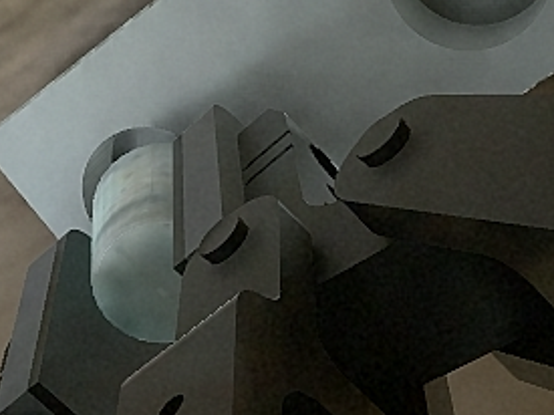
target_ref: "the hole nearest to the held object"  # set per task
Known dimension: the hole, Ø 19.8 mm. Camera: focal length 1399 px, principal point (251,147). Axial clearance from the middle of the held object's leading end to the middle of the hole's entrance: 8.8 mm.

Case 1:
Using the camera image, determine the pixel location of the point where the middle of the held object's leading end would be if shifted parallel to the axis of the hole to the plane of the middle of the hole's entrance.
(186,186)

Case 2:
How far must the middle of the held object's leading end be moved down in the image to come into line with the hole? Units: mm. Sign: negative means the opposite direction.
2

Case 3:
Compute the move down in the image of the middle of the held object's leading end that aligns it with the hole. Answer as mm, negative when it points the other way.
2

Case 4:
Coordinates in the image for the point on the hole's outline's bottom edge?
(154,265)

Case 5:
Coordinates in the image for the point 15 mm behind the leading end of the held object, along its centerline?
(163,263)

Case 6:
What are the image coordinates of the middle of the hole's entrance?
(152,197)

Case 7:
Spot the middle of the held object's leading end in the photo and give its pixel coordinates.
(166,211)

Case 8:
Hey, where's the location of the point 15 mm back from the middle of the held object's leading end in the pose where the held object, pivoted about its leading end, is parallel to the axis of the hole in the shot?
(128,260)

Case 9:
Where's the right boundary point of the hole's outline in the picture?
(224,204)

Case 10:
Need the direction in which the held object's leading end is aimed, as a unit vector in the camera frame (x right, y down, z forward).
[-0.04, -0.36, 0.93]

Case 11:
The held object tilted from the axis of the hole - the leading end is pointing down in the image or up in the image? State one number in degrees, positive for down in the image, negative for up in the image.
-1

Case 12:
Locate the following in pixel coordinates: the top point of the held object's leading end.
(164,142)

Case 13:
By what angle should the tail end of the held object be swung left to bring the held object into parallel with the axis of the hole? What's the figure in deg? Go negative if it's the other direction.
16

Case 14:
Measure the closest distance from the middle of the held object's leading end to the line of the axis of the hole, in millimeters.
5 mm
